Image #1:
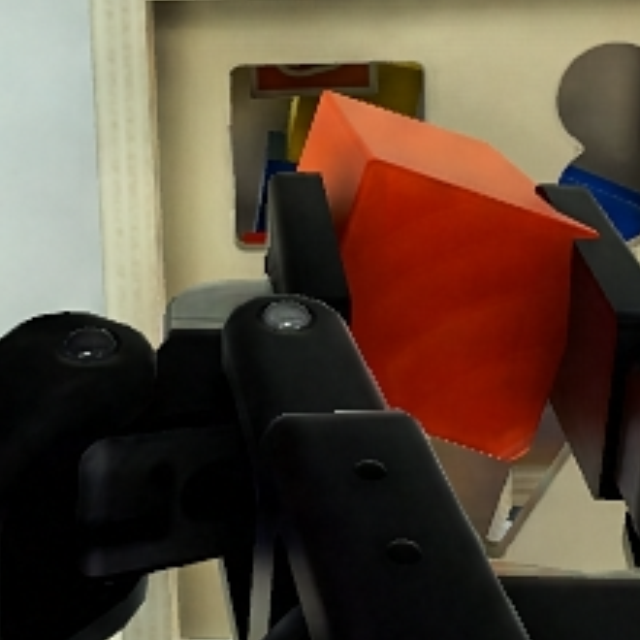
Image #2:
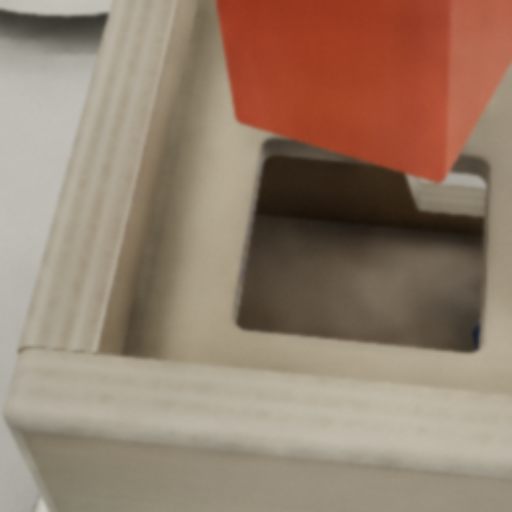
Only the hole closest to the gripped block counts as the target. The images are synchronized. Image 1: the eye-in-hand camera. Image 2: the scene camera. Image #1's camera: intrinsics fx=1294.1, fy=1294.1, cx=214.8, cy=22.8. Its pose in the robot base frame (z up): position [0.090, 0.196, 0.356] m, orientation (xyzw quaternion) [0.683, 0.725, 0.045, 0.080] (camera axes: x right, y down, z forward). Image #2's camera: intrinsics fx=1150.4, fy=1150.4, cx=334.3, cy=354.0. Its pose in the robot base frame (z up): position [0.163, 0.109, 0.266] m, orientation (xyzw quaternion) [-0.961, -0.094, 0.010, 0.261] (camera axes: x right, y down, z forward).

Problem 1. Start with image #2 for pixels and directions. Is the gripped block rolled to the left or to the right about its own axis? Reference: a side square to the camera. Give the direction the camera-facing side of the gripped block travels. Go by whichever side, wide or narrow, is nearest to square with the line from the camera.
Left
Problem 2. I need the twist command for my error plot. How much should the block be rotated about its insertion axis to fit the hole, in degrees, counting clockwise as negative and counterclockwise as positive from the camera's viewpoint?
20°
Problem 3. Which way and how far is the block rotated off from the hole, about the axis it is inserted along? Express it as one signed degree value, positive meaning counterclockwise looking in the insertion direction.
-20°
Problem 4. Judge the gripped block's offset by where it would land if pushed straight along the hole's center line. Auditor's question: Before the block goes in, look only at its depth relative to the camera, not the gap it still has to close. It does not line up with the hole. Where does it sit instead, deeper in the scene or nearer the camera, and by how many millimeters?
Deeper in the scene, 7.4 mm
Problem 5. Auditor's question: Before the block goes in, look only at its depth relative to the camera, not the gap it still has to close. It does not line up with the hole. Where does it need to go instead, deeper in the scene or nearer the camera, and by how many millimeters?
Nearer the camera, 7.4 mm
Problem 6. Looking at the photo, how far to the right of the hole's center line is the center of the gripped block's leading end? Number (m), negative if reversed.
+0.0002
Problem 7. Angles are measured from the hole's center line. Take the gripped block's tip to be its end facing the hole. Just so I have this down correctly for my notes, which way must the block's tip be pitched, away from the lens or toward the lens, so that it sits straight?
Away
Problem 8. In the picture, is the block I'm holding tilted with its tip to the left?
No
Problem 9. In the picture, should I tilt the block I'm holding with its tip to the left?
Yes
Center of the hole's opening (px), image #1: (328, 158)
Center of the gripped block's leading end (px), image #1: (379, 200)
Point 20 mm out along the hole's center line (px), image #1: (332, 191)
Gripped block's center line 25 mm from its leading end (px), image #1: (402, 238)
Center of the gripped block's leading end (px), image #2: (382, 81)
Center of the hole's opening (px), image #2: (367, 239)
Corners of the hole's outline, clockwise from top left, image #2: (263, 136), (490, 158), (483, 353), (230, 328)
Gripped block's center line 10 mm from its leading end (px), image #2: (380, 20)
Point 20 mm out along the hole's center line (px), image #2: (375, 149)
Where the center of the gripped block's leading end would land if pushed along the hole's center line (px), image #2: (372, 199)
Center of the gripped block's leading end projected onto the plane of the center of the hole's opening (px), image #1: (369, 158)
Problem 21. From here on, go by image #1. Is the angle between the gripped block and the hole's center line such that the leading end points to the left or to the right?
Left
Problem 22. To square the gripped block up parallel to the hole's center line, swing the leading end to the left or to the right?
Right
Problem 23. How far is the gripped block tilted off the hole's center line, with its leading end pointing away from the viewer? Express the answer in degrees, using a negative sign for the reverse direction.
+5
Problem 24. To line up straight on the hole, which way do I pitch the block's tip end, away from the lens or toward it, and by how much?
Toward the lens, 5°
